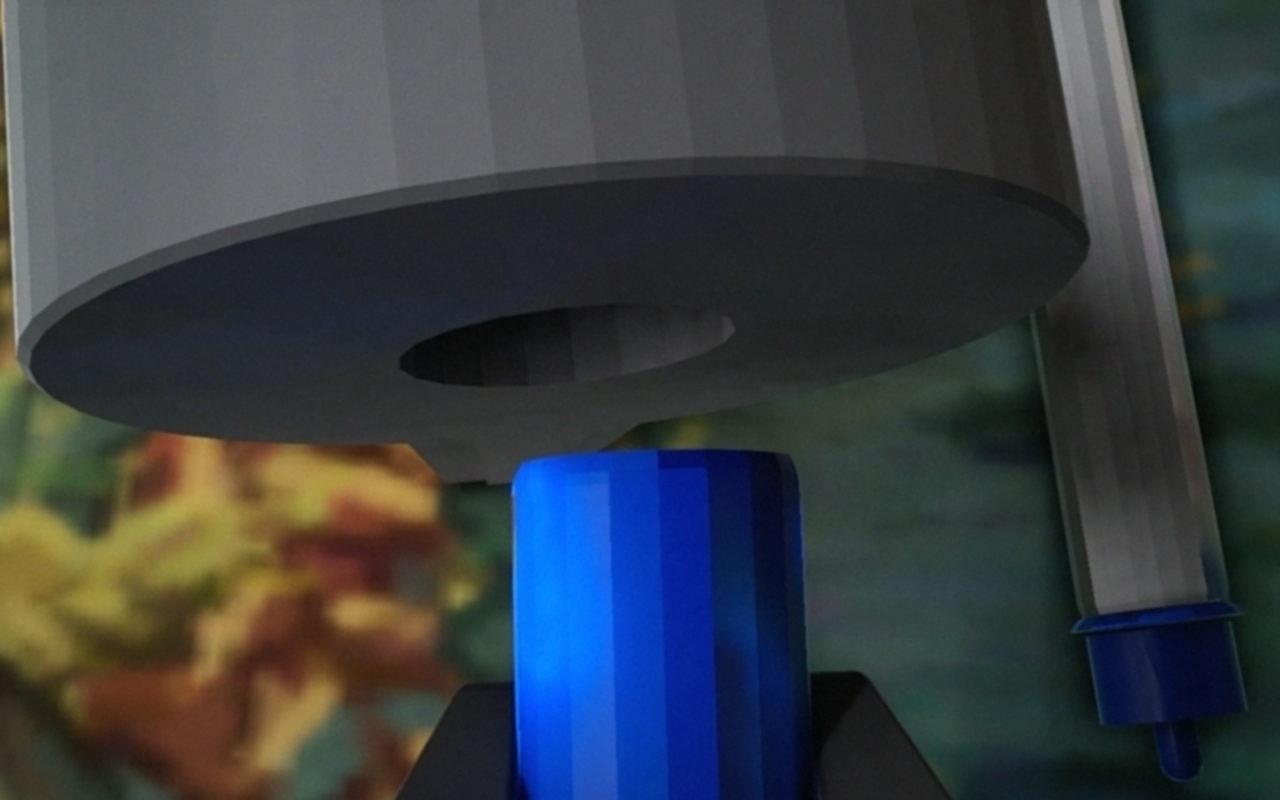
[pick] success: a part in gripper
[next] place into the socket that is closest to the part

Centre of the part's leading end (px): (655, 462)
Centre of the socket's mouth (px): (567, 349)
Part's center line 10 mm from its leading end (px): (661, 628)
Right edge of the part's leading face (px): (799, 457)
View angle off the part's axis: 85 degrees
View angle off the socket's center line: 77 degrees
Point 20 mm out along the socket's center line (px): (602, 658)
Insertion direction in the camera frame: [-0.12, -0.98, 0.18]
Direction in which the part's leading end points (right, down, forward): [-0.03, -0.99, 0.13]
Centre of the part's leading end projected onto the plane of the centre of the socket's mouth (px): (638, 323)
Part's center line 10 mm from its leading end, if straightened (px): (675, 627)

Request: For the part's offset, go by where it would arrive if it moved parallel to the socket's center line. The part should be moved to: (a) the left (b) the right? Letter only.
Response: a

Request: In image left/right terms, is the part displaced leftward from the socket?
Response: No

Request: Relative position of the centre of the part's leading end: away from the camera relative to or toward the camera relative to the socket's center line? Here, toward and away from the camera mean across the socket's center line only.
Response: Toward

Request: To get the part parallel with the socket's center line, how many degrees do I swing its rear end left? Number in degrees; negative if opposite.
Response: -5

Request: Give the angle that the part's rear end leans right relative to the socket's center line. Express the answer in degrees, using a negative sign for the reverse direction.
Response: -5

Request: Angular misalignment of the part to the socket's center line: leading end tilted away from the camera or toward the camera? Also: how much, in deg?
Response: 3 degrees toward

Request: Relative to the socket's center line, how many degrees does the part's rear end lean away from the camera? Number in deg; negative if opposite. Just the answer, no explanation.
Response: +3
